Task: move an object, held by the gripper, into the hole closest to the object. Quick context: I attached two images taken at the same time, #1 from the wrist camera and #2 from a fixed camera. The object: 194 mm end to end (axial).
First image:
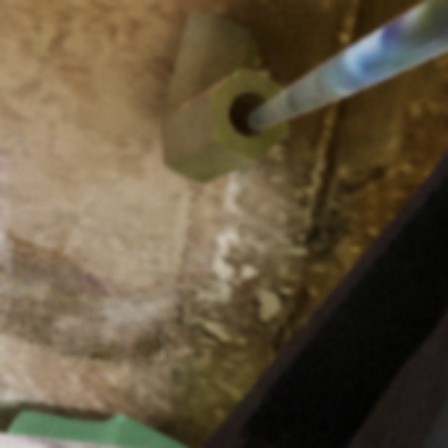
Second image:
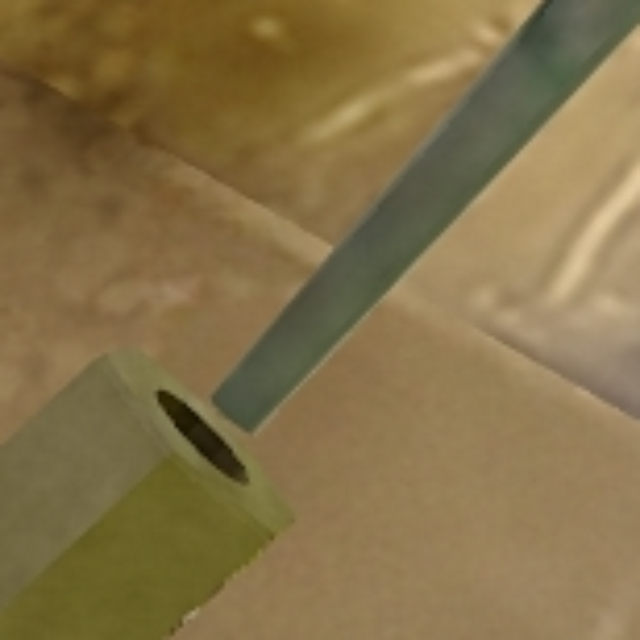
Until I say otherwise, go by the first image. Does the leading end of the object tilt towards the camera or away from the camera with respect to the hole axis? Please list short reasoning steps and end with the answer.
If it were straight, the object would be seen about 22° from end-on
It's seen about 16° from end-on
Its rear end leans 22 - 16 = 6° towards the camera, so its leading end points away from the camera
Final answer: away

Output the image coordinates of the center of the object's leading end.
[257, 120]

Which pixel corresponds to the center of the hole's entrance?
[249, 114]

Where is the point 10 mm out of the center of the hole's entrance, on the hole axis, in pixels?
[268, 104]

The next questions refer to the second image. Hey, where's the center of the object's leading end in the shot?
[232, 415]

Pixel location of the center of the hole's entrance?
[203, 437]

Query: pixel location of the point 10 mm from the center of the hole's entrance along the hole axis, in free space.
[323, 326]

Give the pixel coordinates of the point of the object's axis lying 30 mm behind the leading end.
[559, 43]

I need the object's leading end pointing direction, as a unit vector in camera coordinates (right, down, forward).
[-0.66, 0.75, 0.05]

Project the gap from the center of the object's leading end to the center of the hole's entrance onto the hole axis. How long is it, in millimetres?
2.5 mm

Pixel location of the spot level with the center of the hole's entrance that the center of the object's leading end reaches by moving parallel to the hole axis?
[202, 443]

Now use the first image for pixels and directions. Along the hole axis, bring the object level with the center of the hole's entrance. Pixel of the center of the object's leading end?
[252, 122]
